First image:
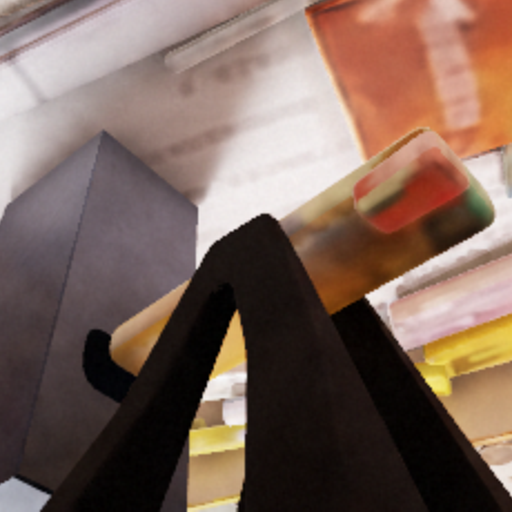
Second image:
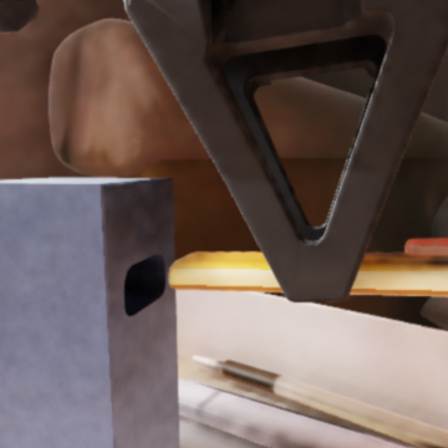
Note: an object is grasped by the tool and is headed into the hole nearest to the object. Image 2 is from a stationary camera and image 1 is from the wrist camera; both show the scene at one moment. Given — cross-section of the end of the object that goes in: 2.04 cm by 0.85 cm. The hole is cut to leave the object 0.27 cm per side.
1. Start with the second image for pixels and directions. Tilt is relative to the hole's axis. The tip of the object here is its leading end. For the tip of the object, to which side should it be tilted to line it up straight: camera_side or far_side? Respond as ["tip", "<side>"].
["tip", "far_side"]
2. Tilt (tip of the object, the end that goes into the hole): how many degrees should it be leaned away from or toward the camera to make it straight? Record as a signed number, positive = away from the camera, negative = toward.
3°
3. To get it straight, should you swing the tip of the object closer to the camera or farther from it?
farther
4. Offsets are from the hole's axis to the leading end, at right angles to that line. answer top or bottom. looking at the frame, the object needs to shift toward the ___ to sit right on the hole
bottom
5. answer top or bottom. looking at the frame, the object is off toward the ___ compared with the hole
top
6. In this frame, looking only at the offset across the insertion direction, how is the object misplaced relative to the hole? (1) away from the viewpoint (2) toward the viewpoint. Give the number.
1
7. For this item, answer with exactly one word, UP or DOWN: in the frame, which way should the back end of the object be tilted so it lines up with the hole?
DOWN
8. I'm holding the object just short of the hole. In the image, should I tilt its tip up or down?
Up
